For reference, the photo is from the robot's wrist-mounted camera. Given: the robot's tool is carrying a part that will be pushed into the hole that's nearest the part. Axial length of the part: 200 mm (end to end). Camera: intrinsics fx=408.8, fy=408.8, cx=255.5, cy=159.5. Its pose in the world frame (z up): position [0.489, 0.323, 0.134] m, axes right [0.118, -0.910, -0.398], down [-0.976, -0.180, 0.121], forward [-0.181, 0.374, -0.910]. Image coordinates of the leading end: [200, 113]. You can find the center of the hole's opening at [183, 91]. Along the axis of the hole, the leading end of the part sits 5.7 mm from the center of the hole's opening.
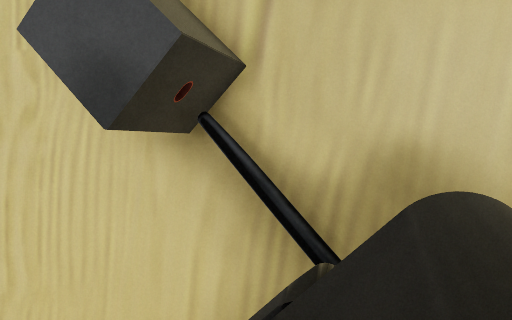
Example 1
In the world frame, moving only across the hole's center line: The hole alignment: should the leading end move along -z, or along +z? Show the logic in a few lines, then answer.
Move right ≈ 0.9 mm, along [0.76, -0.53, -0.39]
Move to the far side ≈ -7.8 mm, along [-0.32, 0.22, -0.92]
z: 0.9 × -0.39 + -7.8 × -0.92 = 6.8 mm
Final answer: +z

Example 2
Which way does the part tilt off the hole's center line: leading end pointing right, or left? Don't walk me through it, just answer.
Right

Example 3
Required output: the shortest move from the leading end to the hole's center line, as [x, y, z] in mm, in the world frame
[3.2, -2.2, 6.9]

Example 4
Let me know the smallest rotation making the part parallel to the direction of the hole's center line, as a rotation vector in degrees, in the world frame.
[2, -1, 3]

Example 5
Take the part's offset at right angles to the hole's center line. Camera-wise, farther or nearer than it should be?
Farther

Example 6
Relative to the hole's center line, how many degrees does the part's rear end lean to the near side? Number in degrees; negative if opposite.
1
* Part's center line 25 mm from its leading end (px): [249, 172]
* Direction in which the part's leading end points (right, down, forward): [-0.63, -0.74, 0.22]
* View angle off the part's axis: 67°
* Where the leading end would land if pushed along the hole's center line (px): [188, 101]
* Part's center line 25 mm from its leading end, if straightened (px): [253, 169]
